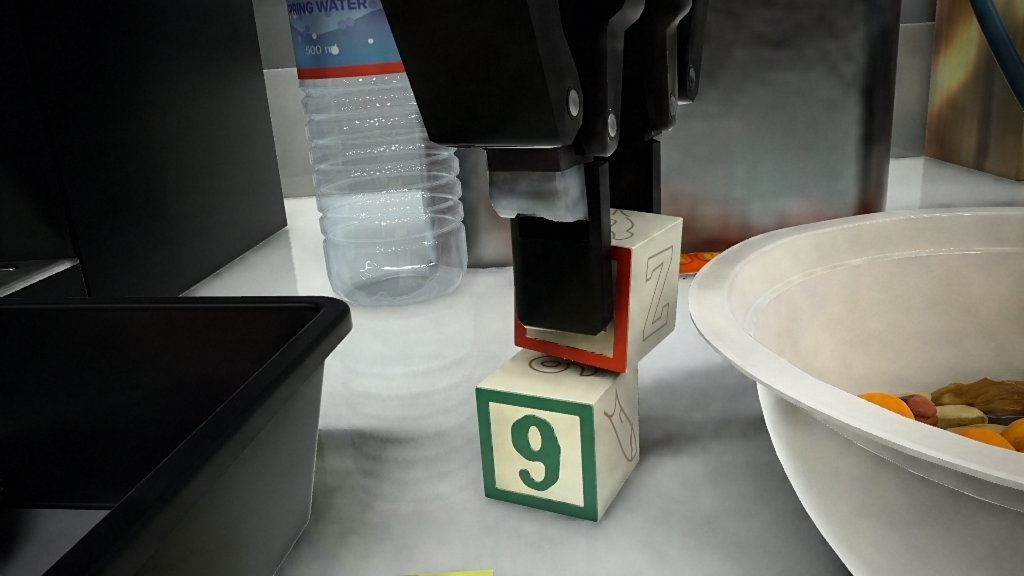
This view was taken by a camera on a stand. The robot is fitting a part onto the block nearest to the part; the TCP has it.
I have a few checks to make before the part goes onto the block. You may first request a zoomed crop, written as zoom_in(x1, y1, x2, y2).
zoom_in(430, 170, 810, 550)
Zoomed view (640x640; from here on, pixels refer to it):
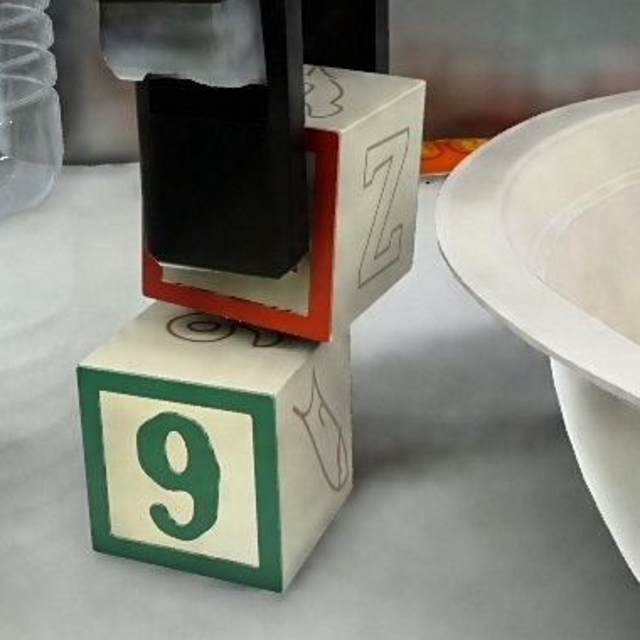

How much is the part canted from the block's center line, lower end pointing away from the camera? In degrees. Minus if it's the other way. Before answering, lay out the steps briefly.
Lower end at (280, 282)
10 mm back along its center line: (282, 219)
If it were straight, that would be at (277, 218)
The difference has a component of 0.9 px closer to the camera
At about 2.16 px/mm, that's 0.9 / 2.16 = 0.4 mm
Its back end leans asin(0.4 / 10) = 2° that way, so its lower end points farther from the camera
Answer: 2

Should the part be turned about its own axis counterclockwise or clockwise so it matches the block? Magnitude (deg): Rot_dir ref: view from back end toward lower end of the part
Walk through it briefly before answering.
Across its lower end, its midline runs from (193, 262) to (374, 304)
Matched to the block, that would run from (189, 265) to (377, 301)
So it's rolled about 5° clockwise
Answer: counterclockwise, 5°

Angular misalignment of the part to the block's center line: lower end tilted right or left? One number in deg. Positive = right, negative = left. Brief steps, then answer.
Lower end at (280, 282)
10 mm back along its center line: (282, 219)
If it were straight, that would be at (277, 218)
The difference has a component of 4.8 px right
At about 6.93 px/mm, that's 4.8 / 6.93 = 0.7 mm
Its back end leans asin(0.7 / 10) = 4° that way, so its lower end points left
Answer: -4

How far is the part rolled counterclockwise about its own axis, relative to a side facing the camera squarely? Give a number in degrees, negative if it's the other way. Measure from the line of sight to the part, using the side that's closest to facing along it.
-26

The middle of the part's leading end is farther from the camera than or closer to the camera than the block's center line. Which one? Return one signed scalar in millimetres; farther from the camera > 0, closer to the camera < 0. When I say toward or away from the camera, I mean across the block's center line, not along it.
8.7

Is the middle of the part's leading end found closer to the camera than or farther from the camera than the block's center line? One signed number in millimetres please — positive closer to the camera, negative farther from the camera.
-8.7

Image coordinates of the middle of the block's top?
(216, 335)

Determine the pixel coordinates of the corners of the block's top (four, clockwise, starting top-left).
(72, 364), (169, 287), (351, 308), (275, 395)

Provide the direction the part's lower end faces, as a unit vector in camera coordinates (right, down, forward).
[0.00, 0.94, 0.34]

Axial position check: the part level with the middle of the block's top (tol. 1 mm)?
no

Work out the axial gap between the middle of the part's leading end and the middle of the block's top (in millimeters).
4.3 mm

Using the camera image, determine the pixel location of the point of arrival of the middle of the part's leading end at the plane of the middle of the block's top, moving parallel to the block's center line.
(281, 310)
